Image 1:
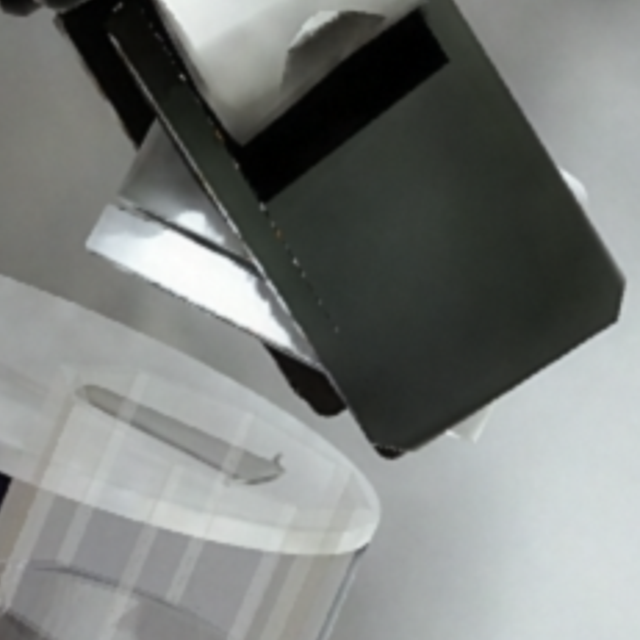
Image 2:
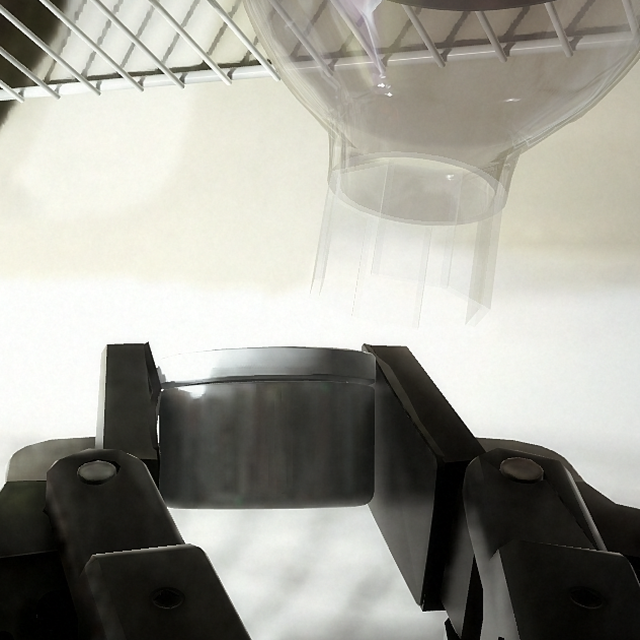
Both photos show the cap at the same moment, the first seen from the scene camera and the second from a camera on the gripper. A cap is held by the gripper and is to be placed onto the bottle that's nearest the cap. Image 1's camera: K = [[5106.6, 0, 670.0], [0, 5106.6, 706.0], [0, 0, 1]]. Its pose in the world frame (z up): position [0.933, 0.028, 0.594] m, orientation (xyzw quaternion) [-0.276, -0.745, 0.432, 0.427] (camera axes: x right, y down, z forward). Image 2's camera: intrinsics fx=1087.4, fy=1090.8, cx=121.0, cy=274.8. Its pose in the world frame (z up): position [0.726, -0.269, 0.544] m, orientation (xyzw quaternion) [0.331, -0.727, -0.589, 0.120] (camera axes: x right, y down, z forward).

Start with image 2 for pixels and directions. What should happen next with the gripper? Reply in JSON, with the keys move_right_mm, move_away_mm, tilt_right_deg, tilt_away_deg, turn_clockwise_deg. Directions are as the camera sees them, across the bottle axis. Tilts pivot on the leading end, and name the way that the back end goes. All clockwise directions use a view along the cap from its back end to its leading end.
{"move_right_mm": 17.1, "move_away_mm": 3.3, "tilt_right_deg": -12, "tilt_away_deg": -8, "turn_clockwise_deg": 0}
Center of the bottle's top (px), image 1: [216, 435]
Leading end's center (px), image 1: [279, 348]
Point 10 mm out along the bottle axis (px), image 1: [265, 318]
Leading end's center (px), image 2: [264, 359]
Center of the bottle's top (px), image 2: [395, 304]
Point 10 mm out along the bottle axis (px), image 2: [385, 370]
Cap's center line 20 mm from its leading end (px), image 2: [270, 501]
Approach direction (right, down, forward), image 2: [0.22, -0.94, 0.28]
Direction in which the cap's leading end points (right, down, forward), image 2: [-0.01, -0.98, 0.19]
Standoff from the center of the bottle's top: 12.3 mm
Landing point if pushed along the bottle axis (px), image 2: [279, 278]
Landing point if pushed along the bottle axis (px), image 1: [216, 498]
